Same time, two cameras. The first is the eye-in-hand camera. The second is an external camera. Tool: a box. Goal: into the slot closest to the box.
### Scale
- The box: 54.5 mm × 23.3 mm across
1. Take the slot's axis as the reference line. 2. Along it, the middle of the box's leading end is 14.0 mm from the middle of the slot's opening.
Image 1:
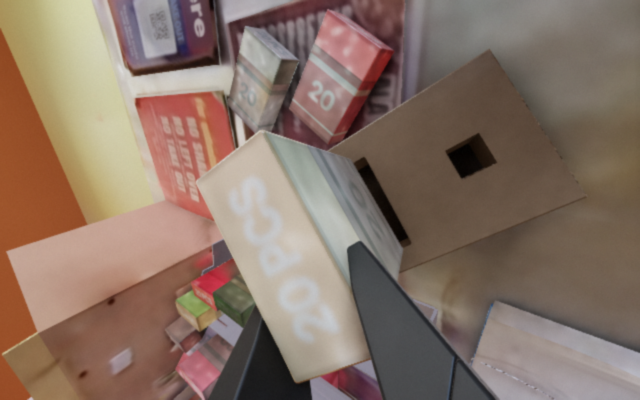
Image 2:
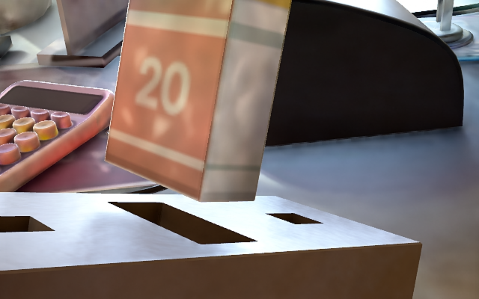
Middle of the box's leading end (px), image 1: x=357, y=213
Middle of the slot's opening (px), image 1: x=368, y=208
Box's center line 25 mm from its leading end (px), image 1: x=345, y=220
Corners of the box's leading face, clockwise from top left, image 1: x=315, y=180, x=350, y=158, x=404, y=250, x=364, y=269
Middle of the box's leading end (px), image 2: x=175, y=180
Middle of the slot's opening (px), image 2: x=178, y=220
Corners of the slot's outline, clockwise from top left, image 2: x=106, y=201, x=161, y=202, x=259, y=241, x=200, y=244
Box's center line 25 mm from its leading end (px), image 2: x=187, y=106
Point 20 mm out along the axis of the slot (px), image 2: x=187, y=163
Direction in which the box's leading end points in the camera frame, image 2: [-0.18, 0.98, 0.13]
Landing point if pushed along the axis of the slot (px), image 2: x=169, y=220
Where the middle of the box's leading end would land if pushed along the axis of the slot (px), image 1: x=362, y=212

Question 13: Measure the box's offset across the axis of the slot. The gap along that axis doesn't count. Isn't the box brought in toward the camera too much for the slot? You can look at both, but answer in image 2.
Yes

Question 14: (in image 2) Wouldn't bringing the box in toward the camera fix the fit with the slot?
No

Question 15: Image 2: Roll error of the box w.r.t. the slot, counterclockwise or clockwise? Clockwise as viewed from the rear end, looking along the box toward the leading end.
Counterclockwise

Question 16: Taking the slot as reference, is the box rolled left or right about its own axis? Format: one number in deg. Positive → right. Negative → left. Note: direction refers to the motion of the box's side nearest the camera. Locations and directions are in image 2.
2

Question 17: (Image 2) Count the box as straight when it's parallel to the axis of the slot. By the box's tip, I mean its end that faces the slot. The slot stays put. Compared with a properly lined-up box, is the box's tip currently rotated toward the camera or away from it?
The tip is rotated 2° away from the camera.

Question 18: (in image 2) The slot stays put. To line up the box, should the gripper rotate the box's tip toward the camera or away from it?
Rotate the tip 2° toward the camera.

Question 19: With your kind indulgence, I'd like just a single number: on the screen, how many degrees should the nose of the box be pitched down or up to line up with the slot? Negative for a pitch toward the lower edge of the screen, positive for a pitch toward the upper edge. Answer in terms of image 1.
-2°

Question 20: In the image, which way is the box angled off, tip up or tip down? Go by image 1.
Tip up

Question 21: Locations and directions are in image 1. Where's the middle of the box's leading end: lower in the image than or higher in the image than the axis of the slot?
Lower

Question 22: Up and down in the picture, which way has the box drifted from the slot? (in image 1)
Down
